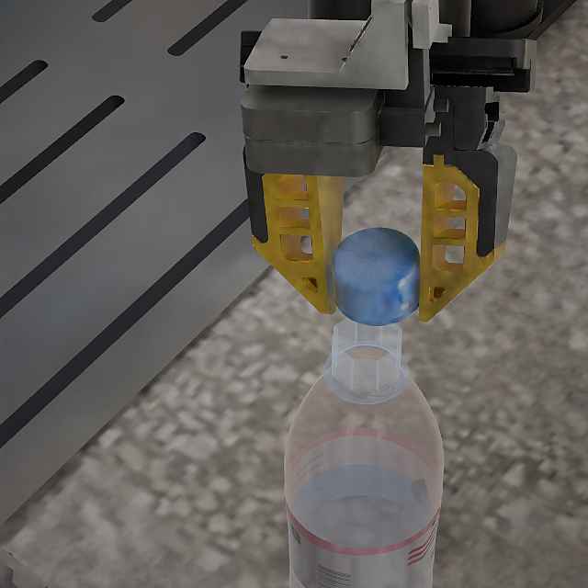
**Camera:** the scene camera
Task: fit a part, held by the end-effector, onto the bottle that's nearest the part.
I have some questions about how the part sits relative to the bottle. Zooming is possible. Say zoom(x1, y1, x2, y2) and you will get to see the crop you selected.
zoom(300, 170, 510, 380)
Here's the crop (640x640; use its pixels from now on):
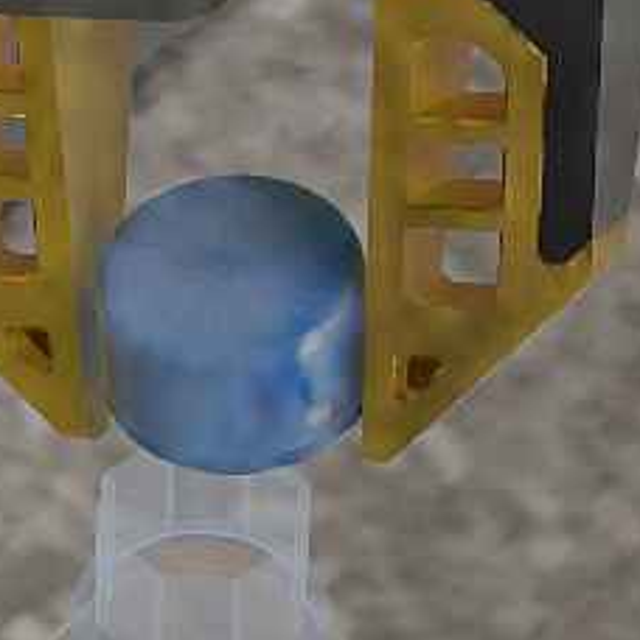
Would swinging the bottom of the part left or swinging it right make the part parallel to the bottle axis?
Left
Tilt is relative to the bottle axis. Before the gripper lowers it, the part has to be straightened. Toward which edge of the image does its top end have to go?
Right
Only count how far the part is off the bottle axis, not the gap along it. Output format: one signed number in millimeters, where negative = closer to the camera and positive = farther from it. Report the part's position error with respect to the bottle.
-1
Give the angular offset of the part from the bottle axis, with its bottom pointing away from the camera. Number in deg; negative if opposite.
3
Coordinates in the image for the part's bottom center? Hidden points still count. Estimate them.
(242, 376)
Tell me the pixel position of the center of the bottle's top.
(204, 508)
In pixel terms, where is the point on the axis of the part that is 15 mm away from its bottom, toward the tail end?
(231, 287)
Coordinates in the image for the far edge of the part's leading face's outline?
(244, 276)
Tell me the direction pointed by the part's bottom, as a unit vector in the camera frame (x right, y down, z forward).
[0.11, 0.68, 0.73]
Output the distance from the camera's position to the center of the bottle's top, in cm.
74.7 cm
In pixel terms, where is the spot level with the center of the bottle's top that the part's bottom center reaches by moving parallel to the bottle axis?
(237, 517)
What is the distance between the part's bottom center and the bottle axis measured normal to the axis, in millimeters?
4 mm
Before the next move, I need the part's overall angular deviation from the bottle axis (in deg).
7 degrees
